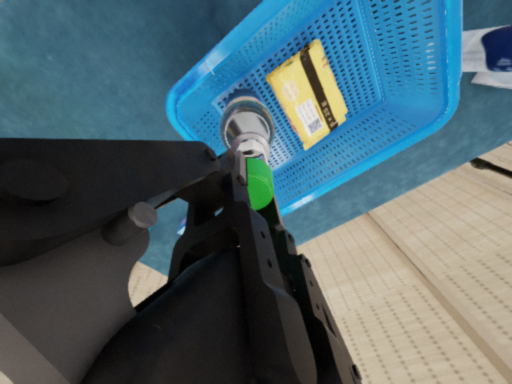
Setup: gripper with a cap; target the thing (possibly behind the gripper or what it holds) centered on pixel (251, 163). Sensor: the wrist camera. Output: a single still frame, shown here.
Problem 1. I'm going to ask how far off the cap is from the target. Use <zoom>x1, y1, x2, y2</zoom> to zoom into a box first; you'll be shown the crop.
<zoom>190, 120, 290, 220</zoom>
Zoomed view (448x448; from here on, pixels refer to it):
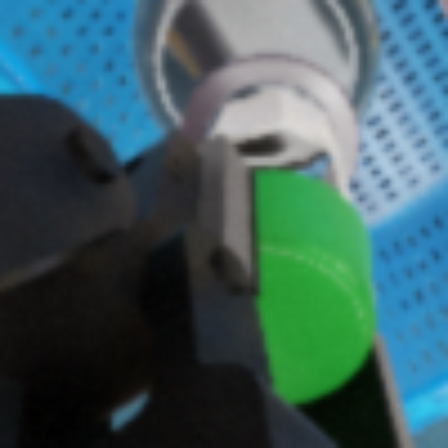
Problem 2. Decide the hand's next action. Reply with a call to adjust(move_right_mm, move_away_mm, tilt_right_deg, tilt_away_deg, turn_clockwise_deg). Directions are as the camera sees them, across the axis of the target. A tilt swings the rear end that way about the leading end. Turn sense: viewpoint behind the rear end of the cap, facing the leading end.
adjust(1.8, -5.1, 7, -4, 0)
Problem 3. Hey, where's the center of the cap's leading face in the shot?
(274, 256)
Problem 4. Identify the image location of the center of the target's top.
(276, 193)
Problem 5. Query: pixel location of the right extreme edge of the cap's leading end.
(371, 250)
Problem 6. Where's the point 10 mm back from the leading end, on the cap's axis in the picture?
(270, 294)
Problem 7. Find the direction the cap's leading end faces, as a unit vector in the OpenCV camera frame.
[0.03, -0.62, 0.78]
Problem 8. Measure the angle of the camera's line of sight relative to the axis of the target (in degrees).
25
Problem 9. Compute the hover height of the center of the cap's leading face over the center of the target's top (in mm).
12.0
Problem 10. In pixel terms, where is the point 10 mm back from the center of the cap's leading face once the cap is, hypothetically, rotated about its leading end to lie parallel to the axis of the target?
(277, 289)
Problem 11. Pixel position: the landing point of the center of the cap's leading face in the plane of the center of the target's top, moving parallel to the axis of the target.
(270, 221)
